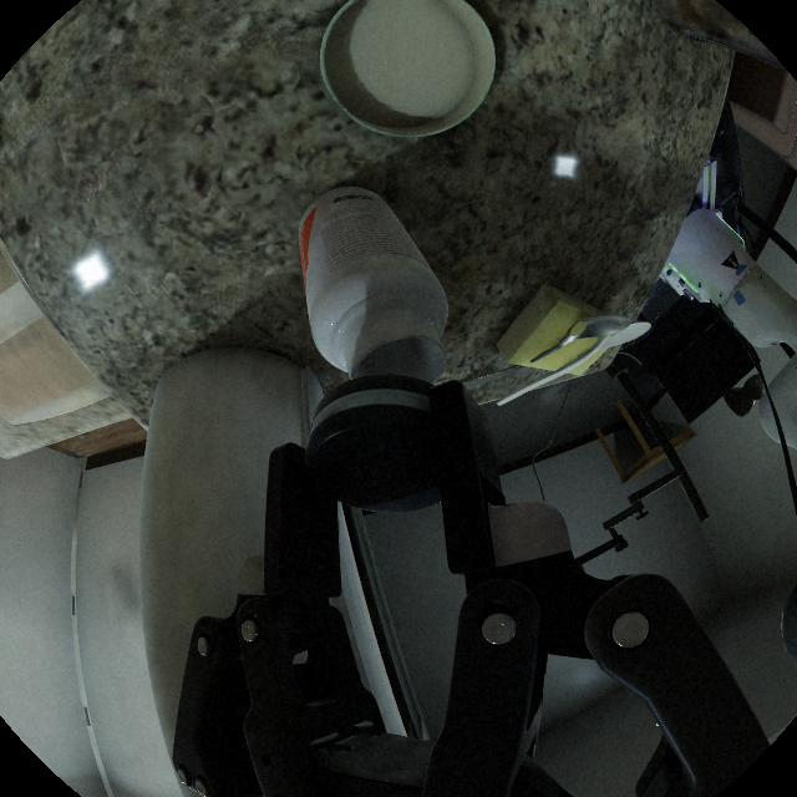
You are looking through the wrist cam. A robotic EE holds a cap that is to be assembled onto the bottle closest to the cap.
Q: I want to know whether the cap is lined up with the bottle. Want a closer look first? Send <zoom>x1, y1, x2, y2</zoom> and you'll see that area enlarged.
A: <zoom>220, 250, 480, 510</zoom>
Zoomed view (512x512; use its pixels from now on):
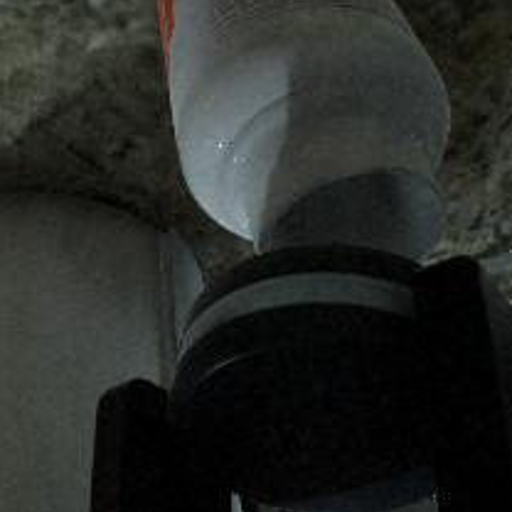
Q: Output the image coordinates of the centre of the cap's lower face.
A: (333, 356)
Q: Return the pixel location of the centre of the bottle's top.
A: (355, 239)
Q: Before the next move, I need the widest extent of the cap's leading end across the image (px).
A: 299 px
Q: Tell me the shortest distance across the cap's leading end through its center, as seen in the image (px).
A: 201 px
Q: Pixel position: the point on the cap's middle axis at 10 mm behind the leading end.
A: (330, 416)
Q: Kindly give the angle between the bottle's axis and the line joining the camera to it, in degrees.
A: 52 degrees
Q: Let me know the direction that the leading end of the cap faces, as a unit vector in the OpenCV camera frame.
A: [0.02, -0.68, 0.73]
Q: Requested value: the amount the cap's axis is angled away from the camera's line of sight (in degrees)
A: 49 degrees
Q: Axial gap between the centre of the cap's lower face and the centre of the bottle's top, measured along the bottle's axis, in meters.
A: 0.023 m
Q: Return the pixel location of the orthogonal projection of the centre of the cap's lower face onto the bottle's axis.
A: (398, 357)
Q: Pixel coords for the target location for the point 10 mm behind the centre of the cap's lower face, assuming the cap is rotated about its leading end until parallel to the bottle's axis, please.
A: (353, 421)
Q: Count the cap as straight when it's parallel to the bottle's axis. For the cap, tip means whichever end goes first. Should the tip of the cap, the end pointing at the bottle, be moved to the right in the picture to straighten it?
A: No
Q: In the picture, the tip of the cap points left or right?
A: right
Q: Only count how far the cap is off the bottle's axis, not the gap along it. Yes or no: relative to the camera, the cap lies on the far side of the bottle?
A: No
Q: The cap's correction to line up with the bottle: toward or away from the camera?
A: Away
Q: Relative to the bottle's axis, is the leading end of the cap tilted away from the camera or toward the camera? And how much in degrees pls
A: away, 15 degrees
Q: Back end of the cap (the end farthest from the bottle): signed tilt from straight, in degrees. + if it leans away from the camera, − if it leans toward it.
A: -15°
